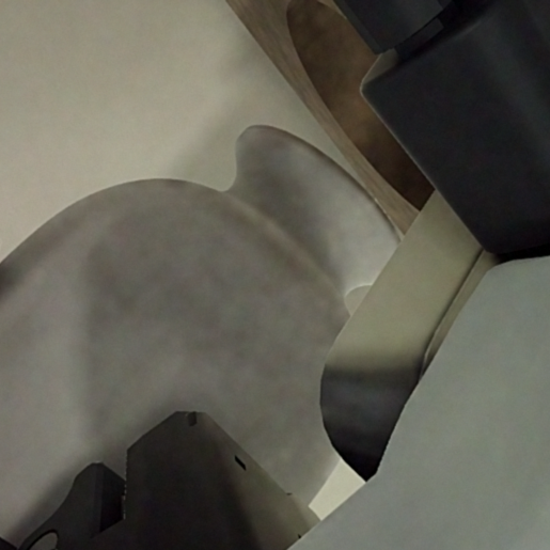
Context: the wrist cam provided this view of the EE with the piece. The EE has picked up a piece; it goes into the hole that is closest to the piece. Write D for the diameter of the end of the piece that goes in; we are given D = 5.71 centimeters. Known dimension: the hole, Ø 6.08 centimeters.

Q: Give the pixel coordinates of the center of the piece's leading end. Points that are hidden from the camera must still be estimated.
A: (319, 207)

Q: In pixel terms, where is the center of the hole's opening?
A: (377, 122)

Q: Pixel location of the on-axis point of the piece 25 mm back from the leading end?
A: (245, 290)

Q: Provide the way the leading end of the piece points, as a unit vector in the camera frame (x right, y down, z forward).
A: [0.65, -0.75, 0.13]

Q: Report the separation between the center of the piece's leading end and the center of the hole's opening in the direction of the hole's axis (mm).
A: 20.7

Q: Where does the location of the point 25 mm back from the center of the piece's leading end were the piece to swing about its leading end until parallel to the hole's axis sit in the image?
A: (233, 281)

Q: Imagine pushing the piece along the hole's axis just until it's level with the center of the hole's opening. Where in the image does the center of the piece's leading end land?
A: (393, 143)

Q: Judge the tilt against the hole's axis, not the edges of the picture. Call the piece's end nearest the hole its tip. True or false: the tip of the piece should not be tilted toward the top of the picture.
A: True

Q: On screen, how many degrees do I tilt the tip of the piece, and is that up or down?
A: 7°, down

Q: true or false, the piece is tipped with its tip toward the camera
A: false
